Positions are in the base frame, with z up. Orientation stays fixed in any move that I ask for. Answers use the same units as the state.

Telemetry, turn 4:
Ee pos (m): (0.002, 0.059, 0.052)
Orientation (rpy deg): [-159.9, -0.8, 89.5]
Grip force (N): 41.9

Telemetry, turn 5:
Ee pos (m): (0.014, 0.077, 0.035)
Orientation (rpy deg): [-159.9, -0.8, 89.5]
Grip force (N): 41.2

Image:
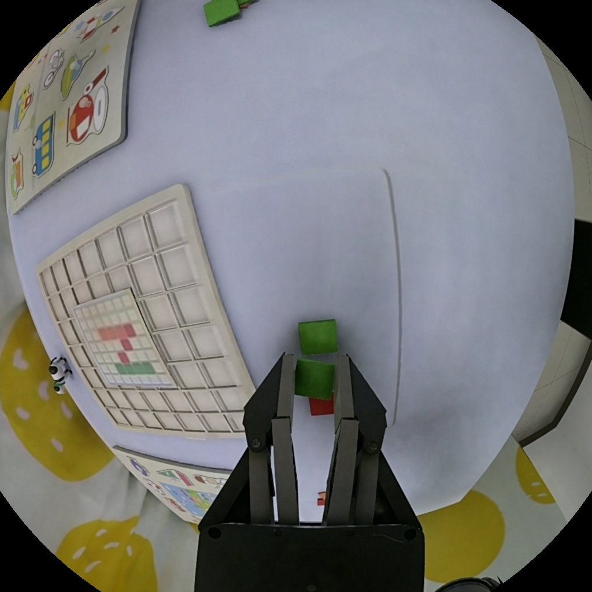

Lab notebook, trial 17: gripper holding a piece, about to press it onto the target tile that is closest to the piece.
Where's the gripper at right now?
(0.014, 0.077, 0.035)
